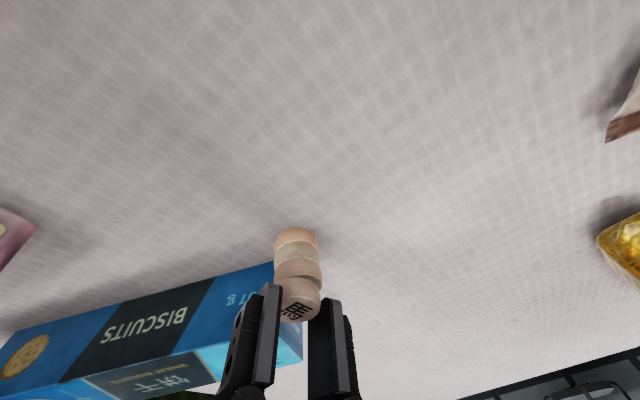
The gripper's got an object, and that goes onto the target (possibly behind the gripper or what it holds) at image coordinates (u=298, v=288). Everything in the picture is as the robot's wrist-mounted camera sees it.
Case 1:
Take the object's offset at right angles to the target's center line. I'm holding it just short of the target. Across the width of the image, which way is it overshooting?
To the left.
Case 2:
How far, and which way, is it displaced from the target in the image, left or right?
2 mm left
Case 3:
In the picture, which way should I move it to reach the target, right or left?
right
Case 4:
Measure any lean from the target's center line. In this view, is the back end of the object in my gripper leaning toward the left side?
Yes
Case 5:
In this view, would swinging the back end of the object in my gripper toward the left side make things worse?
Yes
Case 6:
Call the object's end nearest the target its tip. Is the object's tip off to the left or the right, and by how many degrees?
The right, 3.4°
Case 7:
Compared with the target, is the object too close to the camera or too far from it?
Too close
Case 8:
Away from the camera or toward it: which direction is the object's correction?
Away from the camera.
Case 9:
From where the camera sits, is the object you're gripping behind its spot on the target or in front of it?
In front
